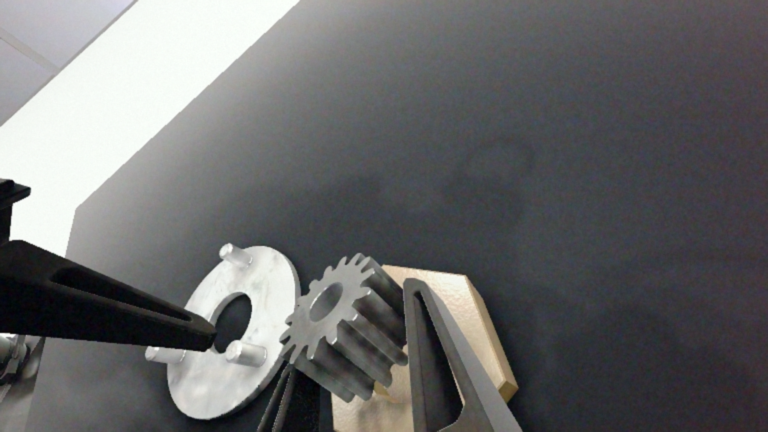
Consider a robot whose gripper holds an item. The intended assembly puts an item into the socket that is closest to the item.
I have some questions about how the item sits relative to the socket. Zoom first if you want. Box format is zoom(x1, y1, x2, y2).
zoom(280, 162, 550, 432)
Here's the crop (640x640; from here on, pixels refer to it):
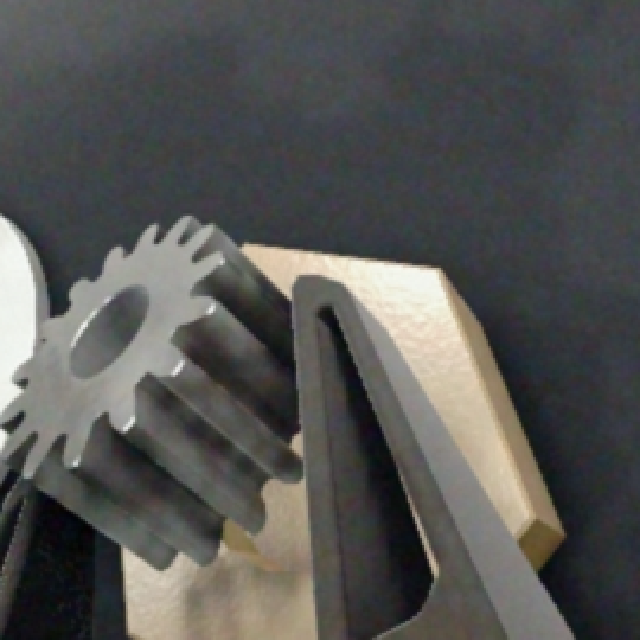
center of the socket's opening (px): (286, 446)
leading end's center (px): (221, 427)
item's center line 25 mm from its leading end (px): (109, 332)
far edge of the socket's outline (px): (201, 410)
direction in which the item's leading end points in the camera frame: [0.61, 0.69, 0.39]
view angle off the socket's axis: 26°
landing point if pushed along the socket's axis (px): (325, 469)
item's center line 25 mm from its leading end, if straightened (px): (129, 389)
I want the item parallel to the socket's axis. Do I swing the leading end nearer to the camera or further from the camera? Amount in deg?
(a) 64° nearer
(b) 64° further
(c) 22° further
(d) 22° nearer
c
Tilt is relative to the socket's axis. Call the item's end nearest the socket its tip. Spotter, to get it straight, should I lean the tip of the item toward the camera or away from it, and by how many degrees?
Away from the camera, 22°
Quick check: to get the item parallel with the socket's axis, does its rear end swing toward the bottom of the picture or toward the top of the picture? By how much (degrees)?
down, 14°
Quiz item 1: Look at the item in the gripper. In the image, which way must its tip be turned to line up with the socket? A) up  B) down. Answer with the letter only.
A
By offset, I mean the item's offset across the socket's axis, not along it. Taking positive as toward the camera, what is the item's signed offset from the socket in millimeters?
+9.3 mm
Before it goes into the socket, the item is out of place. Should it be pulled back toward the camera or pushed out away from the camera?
Pushed out
